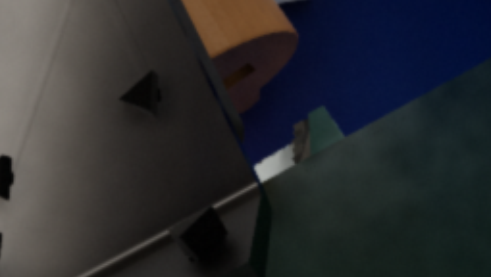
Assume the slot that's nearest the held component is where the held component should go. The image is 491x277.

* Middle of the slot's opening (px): [216, 90]
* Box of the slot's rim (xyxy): [175, 62, 256, 117]
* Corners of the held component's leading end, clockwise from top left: [230, 177], [305, 134], [313, 141], [241, 182]
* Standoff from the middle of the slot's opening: 22.6 mm
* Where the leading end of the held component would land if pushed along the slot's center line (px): [221, 80]
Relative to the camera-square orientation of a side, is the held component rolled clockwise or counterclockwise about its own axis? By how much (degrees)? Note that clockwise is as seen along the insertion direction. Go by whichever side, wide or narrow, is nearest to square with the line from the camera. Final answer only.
Counterclockwise, 9 degrees
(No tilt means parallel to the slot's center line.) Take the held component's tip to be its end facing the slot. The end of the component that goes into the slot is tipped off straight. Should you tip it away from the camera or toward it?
toward
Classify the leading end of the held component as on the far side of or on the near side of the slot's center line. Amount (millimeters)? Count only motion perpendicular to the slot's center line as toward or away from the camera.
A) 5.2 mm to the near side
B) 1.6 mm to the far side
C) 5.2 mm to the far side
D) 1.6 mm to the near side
A
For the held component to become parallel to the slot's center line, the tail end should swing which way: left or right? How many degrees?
Right, 5 degrees
